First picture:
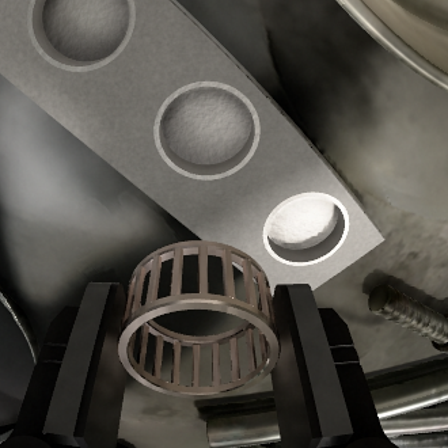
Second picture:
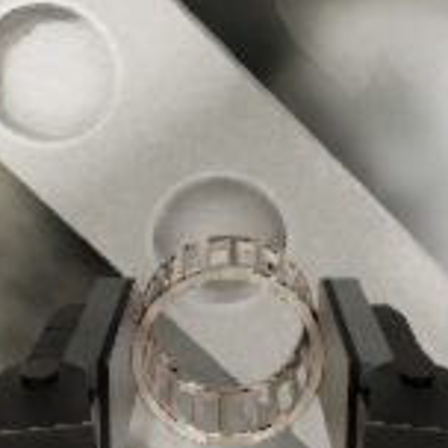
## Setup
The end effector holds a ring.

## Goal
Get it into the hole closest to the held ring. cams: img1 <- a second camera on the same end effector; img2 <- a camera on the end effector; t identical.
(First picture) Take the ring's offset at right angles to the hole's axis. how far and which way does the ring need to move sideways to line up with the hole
3.8 mm right
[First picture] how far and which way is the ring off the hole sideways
3.8 mm left
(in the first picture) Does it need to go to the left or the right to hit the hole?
right
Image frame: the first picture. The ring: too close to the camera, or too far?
Too far
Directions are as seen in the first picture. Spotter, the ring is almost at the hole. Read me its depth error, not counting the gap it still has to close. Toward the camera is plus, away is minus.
-10.4 mm
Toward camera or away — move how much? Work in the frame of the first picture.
10.4 mm toward the camera.
